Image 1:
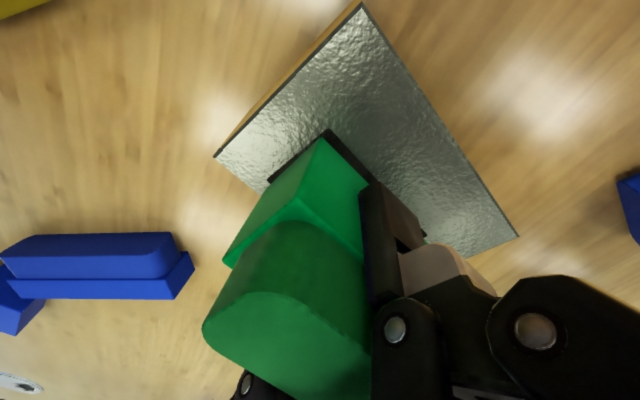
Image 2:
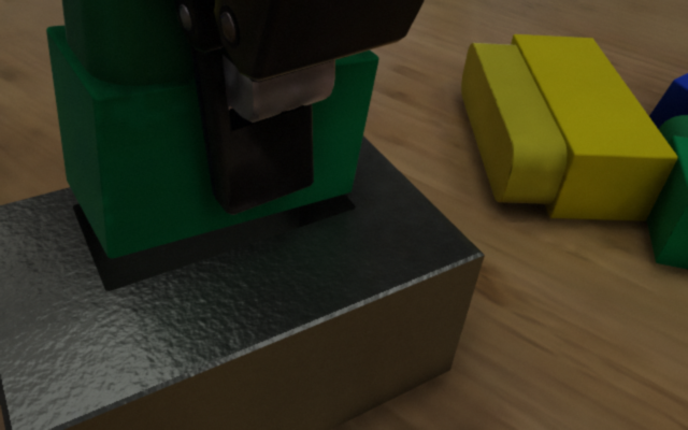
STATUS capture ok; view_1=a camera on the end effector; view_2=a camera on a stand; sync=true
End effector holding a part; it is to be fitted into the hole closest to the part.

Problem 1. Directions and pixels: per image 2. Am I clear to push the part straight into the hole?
Not yet. Swing the part's tail end 6.1 degrees left and 2.0 degrees closer to the camera, pivoting on its leading end. Twist it 3.6 degrees clockwise, as seen from its tail end. Then push it straight in.
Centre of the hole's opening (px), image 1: (351, 209)
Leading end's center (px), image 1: (350, 220)
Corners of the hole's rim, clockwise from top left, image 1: (265, 179), (328, 127), (428, 235), (366, 265)
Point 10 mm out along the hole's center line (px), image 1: (351, 225)
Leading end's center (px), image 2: (216, 185)
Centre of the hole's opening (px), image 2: (217, 206)
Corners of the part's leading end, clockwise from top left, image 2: (65, 178), (292, 132), (353, 192), (109, 260)
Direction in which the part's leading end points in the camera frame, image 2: [-0.16, 0.78, 0.61]
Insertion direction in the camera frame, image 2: [-0.06, 0.75, 0.66]
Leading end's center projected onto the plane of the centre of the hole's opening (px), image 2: (217, 206)
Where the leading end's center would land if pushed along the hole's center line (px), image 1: (350, 209)
